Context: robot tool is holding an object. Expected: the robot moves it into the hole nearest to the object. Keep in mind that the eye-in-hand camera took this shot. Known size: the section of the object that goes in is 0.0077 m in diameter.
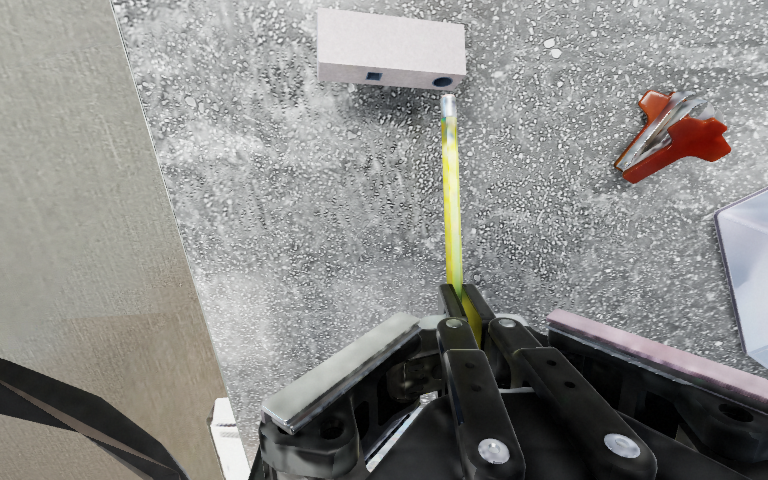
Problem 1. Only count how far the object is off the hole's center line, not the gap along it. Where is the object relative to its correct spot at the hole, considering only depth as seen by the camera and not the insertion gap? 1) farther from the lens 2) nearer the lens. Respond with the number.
2
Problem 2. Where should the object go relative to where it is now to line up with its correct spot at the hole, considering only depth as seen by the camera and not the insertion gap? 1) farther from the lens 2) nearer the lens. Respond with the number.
1
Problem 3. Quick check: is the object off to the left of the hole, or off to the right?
It's off to the right.
